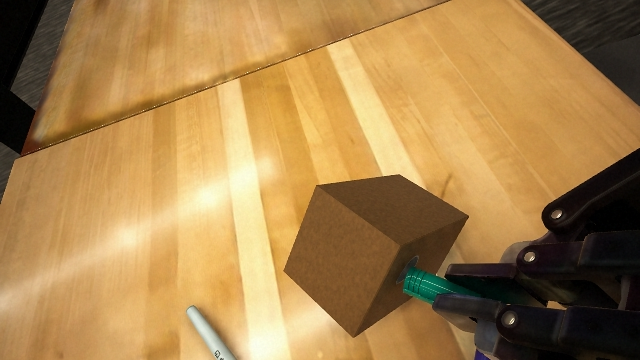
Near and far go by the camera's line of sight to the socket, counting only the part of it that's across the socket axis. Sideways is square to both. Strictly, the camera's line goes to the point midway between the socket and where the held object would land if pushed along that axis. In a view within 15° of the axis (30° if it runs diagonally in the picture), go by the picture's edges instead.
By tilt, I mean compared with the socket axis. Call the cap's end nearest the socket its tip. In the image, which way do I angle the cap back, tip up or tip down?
Tip up
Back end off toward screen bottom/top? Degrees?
Toward screen top, 16°
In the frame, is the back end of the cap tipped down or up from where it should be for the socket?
up
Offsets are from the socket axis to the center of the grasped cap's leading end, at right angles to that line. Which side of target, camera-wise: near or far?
Near.
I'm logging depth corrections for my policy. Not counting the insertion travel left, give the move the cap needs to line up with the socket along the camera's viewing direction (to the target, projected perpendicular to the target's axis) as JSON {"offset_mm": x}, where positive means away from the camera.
{"offset_mm": 8.8}
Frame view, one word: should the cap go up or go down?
up
